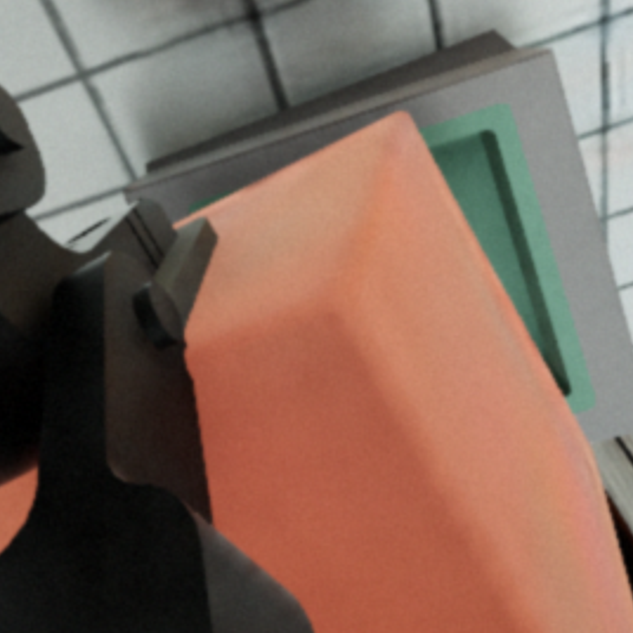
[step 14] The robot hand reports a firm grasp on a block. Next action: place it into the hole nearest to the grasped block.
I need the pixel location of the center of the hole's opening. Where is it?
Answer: (393, 306)
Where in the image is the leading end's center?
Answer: (324, 353)
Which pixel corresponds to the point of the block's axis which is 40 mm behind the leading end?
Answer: (272, 510)
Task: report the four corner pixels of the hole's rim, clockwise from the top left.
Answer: (212, 217), (495, 126), (572, 394), (302, 466)
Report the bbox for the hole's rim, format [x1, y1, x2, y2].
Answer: [212, 126, 572, 466]
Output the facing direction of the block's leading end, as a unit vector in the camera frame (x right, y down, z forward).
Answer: [0.28, -0.30, 0.91]
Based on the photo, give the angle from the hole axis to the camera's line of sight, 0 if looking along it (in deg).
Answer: 22°
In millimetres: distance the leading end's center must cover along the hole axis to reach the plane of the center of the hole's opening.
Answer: 44 mm
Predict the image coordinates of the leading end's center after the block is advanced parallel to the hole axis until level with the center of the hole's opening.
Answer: (318, 278)
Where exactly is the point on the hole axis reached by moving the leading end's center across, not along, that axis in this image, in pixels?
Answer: (424, 391)
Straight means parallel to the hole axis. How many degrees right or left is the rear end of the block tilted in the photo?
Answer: 13° left.
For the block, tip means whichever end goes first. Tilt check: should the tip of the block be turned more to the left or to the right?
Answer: left
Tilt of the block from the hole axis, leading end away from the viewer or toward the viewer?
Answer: Toward
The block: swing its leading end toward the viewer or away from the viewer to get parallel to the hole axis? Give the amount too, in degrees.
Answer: Away, 4°
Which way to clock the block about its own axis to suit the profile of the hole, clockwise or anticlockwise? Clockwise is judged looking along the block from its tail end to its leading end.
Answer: Clockwise
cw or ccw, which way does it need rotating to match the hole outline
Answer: cw
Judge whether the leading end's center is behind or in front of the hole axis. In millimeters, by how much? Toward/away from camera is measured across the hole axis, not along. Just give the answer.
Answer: In front, 11 mm
